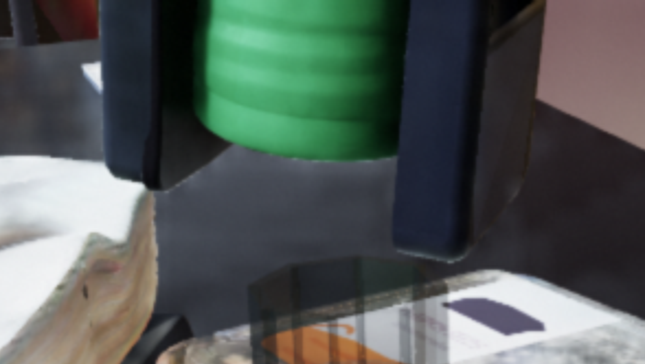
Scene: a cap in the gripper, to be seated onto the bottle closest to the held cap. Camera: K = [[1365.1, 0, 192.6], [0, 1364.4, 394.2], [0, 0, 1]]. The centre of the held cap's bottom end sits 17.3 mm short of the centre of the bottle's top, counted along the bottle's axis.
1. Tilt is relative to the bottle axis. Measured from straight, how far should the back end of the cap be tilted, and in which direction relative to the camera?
9°, away from the camera
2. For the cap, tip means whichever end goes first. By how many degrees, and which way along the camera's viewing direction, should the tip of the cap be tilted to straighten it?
9° toward the camera
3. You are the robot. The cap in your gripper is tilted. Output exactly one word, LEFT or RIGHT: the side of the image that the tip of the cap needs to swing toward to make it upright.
RIGHT
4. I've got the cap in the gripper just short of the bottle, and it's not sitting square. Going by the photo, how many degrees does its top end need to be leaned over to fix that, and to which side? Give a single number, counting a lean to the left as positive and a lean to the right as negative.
8°
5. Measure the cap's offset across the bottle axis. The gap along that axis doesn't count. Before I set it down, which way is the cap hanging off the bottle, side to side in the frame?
Left
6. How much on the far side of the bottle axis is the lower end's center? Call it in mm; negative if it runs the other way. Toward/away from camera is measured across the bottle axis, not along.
1.7
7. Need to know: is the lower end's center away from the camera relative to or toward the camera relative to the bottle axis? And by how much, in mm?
away, 1.7 mm
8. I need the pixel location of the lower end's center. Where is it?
(316, 119)
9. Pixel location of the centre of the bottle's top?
(345, 284)
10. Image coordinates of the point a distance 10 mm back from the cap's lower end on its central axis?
(326, 21)
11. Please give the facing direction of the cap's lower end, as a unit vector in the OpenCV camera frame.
[-0.05, 0.85, 0.52]
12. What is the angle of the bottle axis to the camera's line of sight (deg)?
72°
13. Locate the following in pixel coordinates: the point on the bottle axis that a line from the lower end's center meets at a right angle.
(337, 121)
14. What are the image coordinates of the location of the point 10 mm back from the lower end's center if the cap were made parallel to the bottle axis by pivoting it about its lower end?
(311, 18)
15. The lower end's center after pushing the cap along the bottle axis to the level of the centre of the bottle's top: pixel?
(325, 281)
